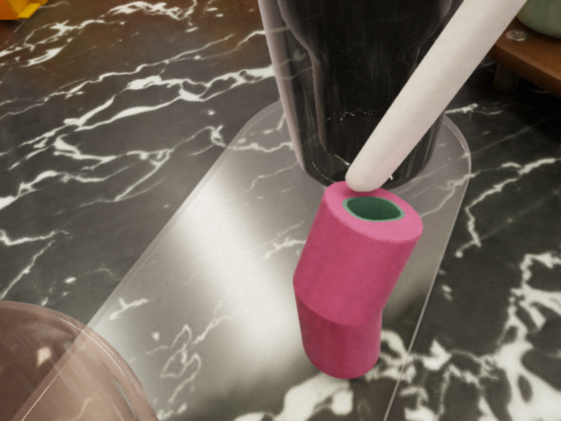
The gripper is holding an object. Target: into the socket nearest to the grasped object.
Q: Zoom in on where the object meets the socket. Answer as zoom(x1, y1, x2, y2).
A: zoom(200, 0, 500, 300)
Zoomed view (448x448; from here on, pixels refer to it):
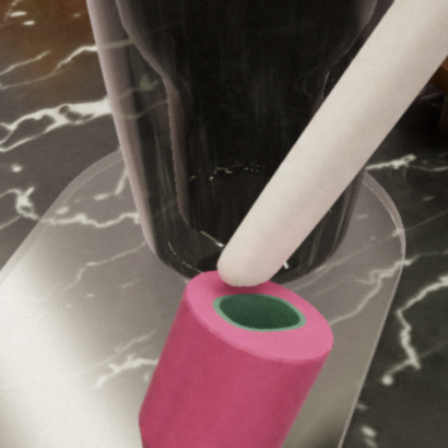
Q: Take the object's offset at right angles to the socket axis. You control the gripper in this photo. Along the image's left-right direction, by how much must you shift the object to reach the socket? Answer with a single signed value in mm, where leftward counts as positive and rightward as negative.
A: -6.4 mm
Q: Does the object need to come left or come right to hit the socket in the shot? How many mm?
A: Right, 6.4 mm
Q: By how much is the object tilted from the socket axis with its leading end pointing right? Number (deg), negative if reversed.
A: -12.1
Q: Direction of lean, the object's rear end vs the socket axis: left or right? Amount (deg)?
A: Right, 12.1 degrees
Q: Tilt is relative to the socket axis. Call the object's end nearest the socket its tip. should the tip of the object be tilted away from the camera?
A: no
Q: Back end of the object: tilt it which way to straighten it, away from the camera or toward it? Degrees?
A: Away from the camera, 4.8°
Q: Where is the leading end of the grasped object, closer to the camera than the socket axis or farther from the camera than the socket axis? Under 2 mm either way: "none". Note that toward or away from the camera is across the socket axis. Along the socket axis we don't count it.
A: Farther
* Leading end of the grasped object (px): (234, 283)
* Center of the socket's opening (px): (260, 312)
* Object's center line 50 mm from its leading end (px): (405, 50)
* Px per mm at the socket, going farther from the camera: 2.5
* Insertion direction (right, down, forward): [-0.27, 0.81, 0.51]
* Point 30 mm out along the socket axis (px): (325, 163)
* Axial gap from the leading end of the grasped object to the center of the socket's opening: 0.15 cm
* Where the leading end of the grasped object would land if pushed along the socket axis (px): (231, 289)
